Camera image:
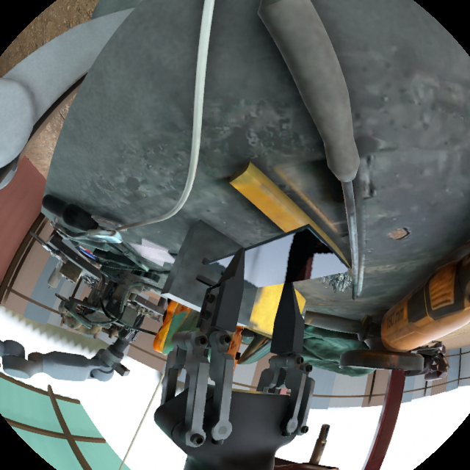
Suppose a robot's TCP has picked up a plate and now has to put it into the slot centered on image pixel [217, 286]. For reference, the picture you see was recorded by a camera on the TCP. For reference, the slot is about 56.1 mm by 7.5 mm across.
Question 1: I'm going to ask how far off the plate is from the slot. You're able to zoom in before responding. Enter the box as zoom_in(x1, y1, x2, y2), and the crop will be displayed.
zoom_in(150, 150, 430, 430)
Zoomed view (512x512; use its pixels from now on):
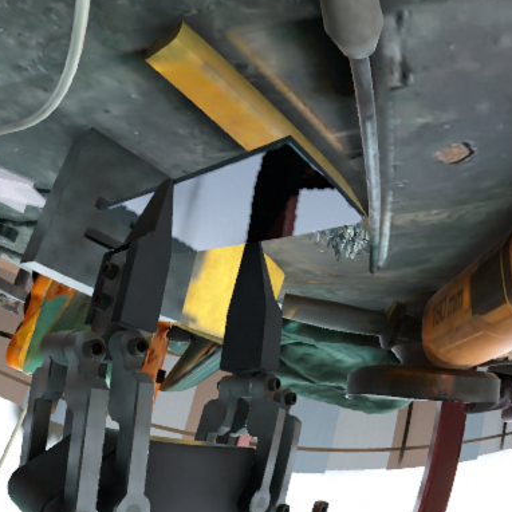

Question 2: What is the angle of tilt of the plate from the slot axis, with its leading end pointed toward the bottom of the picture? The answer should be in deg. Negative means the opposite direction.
-0.8

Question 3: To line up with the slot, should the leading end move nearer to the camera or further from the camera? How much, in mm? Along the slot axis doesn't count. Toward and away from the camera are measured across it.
Further, 12.3 mm
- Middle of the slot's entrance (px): (123, 249)
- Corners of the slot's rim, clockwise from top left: (87, 225), (158, 261), (155, 271), (83, 236)
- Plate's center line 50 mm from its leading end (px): (207, 216)
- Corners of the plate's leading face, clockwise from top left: (101, 206), (175, 249), (174, 254), (99, 211)
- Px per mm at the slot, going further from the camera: 1.4
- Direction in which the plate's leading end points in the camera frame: [-0.59, 0.28, 0.75]
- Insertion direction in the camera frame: [-0.59, 0.30, 0.76]
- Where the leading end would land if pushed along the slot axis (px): (103, 240)
